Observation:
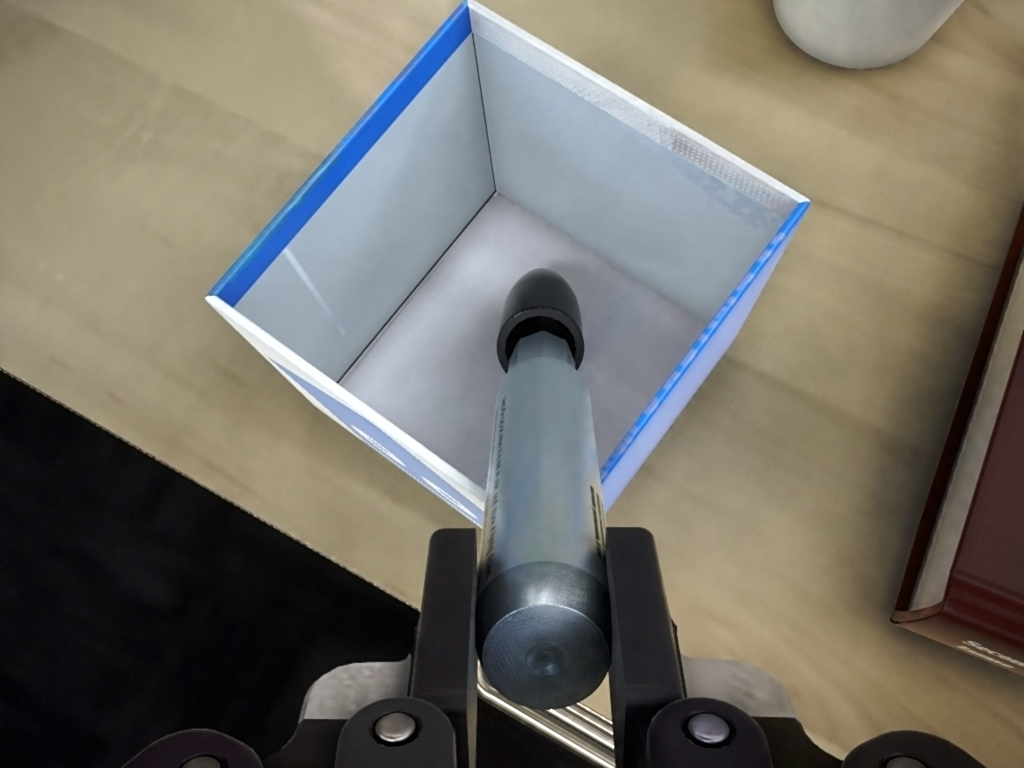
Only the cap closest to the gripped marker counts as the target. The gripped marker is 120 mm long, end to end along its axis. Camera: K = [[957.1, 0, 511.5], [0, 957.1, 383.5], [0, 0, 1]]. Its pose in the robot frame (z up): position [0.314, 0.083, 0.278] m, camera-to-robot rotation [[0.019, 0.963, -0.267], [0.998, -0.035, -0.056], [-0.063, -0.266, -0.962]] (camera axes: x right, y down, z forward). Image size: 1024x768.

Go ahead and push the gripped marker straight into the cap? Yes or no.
No. Shift the gripped marker 2.7 mm towards the camera. Then guide it straight in.
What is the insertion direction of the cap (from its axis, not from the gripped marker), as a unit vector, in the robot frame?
[-0.61, 0.00, -0.79]
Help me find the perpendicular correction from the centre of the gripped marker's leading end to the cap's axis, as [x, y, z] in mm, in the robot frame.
[-2.2, -0.3, 1.7]
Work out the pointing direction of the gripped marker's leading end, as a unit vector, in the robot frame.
[-0.60, -0.01, -0.80]
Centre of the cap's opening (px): (540, 349)
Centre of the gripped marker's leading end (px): (542, 361)
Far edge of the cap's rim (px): (539, 382)
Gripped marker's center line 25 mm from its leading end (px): (541, 400)
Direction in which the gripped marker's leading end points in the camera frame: [0.03, -0.37, 0.93]
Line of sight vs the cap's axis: 20.4°
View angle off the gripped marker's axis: 20.2°
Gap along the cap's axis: 1.6 mm
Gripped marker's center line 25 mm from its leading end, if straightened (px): (540, 401)
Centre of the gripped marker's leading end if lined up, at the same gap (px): (540, 351)
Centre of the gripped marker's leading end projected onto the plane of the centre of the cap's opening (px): (542, 359)
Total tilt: 1.1°
